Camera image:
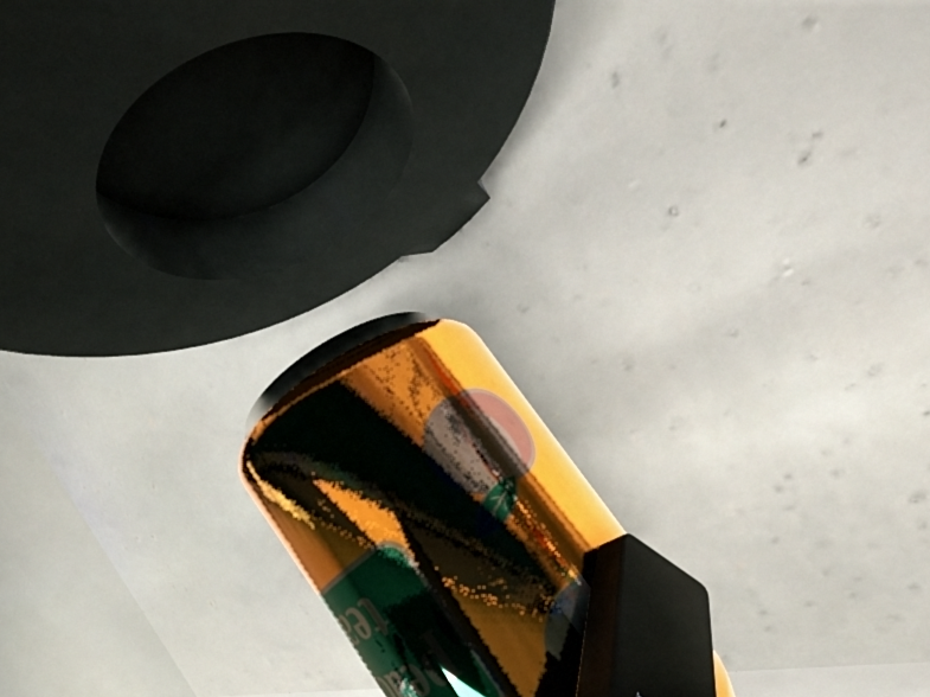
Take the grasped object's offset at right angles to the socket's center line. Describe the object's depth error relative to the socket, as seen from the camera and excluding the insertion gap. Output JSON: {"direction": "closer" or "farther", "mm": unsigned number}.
{"direction": "farther", "mm": 13.6}
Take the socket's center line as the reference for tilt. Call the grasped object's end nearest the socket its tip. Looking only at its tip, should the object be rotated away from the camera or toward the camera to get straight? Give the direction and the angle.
Toward the camera, 10°
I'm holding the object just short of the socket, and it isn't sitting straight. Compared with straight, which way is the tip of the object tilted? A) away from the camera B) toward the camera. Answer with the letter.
A
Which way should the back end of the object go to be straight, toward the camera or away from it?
Away from the camera, by 10°.
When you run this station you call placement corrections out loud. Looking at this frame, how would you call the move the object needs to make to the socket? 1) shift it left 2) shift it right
2
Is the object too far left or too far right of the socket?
left
